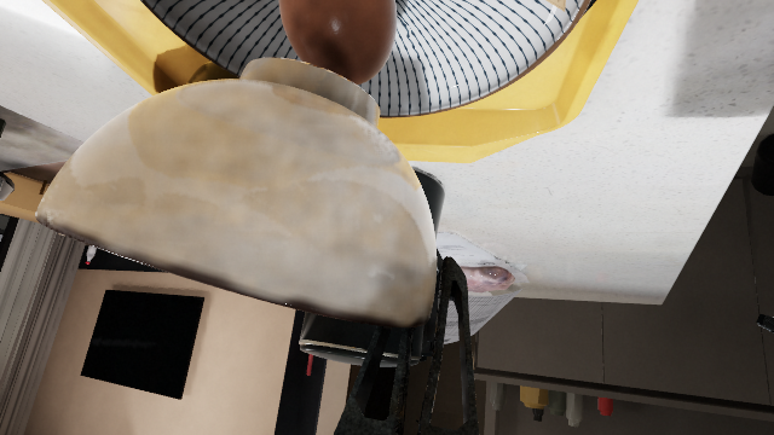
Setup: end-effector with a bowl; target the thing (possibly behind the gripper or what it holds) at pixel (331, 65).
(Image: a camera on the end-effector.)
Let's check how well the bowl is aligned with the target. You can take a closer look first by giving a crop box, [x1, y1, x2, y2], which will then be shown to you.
[160, 0, 560, 400]
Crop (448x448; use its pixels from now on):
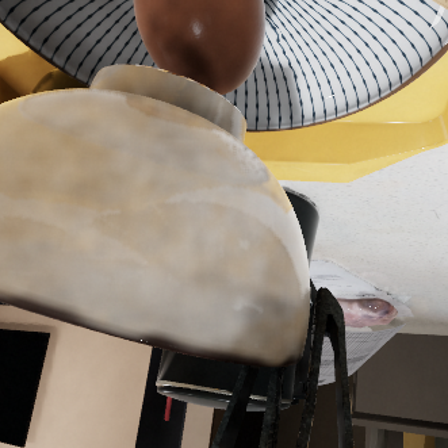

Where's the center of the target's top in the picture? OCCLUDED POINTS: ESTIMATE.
[192, 73]

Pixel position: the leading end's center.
[173, 102]

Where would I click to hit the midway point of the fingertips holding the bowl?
[304, 295]

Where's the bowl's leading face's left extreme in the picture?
[95, 77]

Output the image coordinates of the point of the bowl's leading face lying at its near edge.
[176, 71]

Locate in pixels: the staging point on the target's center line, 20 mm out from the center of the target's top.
[182, 127]

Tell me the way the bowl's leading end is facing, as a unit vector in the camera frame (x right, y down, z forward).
[0.24, -0.96, 0.11]

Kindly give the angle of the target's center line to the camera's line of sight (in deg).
56

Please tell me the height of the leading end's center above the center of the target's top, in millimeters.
15

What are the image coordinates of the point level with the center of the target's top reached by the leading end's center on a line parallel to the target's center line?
[181, 60]

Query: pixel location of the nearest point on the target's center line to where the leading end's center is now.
[185, 114]

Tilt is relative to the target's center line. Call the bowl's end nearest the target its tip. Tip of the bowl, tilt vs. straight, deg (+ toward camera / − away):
11°

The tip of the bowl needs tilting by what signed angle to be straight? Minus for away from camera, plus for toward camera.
-11°

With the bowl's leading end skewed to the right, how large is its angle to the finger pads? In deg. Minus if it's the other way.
+6

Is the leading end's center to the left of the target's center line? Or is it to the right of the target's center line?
left

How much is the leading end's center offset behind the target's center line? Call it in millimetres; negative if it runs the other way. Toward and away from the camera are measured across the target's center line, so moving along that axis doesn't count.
-5

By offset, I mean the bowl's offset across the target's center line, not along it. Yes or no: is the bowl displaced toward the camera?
Yes

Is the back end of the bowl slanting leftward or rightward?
It slants leftward.

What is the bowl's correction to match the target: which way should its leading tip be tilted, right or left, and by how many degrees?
Left, 5 degrees

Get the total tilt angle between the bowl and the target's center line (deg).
12
